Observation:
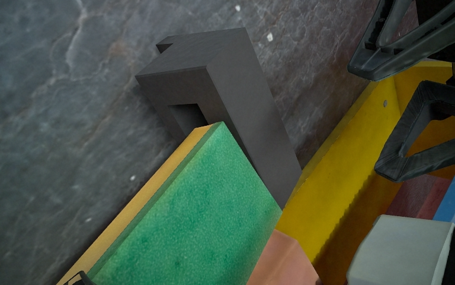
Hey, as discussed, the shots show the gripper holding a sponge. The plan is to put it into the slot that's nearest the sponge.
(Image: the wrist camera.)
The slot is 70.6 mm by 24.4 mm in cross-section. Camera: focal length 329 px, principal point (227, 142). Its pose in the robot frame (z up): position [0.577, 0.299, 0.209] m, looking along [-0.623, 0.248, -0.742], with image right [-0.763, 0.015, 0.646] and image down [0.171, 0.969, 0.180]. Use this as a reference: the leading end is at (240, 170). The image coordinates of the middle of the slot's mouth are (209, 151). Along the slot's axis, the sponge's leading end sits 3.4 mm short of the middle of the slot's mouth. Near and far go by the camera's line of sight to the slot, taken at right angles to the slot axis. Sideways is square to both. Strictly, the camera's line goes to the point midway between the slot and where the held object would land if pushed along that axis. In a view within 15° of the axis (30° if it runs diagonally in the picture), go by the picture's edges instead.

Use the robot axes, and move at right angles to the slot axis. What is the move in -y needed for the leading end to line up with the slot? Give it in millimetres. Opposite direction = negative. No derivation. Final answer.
6.1
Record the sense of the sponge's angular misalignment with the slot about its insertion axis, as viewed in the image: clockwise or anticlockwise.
anticlockwise
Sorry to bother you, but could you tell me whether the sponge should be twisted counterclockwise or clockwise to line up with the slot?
Clockwise
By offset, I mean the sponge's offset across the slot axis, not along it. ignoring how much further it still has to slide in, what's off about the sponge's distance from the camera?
it's too close
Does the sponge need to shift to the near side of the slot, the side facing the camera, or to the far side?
far
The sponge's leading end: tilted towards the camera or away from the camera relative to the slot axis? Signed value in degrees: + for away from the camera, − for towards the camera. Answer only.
2.1
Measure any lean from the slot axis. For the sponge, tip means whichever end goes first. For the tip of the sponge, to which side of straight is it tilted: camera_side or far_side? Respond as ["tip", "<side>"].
["tip", "far_side"]
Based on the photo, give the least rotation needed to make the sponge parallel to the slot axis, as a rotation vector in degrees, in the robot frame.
[-1, 1, 1]
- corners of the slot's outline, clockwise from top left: (166, 104), (197, 103), (246, 194), (218, 188)
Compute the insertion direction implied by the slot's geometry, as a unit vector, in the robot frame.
[-0.84, -0.49, -0.21]
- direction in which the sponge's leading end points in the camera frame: [0.49, -0.65, 0.59]
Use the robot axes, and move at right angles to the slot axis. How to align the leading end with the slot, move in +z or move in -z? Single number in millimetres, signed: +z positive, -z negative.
-21.1
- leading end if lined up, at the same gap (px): (206, 155)
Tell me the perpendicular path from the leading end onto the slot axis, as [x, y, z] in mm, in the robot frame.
[8.8, -6.1, -21.1]
